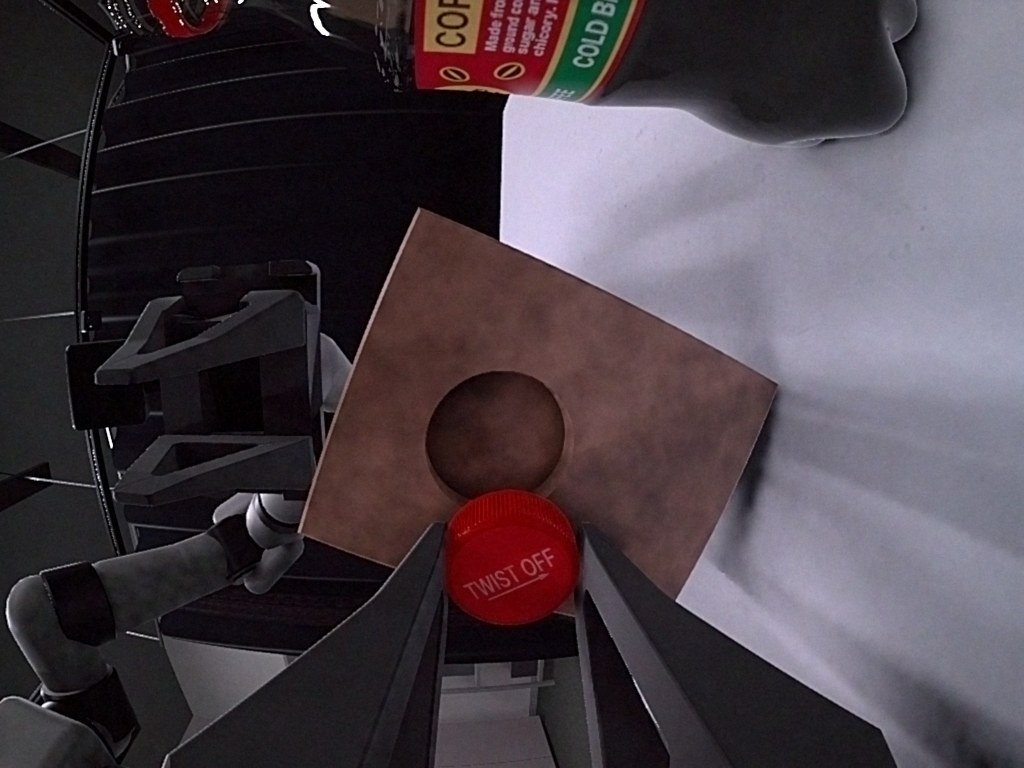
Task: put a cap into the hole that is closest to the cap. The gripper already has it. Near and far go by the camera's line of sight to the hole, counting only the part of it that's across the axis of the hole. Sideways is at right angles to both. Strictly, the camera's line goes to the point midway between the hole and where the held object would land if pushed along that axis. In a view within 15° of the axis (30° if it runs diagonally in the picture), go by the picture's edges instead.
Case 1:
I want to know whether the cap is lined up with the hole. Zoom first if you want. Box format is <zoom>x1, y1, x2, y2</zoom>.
<zoom>260, 258, 770, 768</zoom>
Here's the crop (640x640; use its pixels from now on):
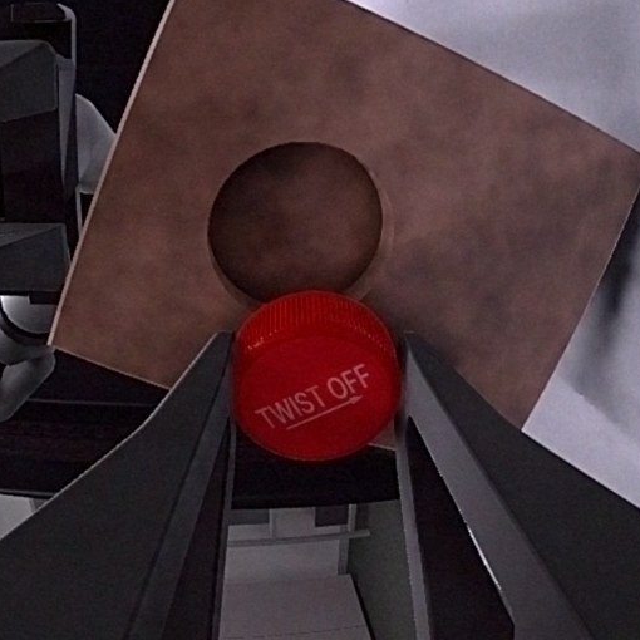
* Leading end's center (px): (312, 362)
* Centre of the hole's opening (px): (302, 235)
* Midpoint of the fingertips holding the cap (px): (316, 357)
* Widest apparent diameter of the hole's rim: 188 px
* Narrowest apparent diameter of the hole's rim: 178 px
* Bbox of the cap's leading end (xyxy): [232, 290, 392, 425]
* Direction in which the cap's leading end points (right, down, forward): [-0.04, -0.21, 0.98]
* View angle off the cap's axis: 32°
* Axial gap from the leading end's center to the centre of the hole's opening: 4.7 mm
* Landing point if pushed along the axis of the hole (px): (308, 351)
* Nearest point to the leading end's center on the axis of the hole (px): (306, 243)
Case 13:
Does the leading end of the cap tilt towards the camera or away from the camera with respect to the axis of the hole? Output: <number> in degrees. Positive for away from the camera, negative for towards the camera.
-1
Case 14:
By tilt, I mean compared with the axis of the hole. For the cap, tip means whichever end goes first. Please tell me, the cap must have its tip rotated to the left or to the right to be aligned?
To the left.
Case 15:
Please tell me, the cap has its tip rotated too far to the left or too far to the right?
Too far to the right.
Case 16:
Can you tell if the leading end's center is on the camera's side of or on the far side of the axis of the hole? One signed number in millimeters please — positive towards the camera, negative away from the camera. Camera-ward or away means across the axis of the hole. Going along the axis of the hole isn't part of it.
-22.1
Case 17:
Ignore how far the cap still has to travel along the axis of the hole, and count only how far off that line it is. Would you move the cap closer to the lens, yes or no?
Yes
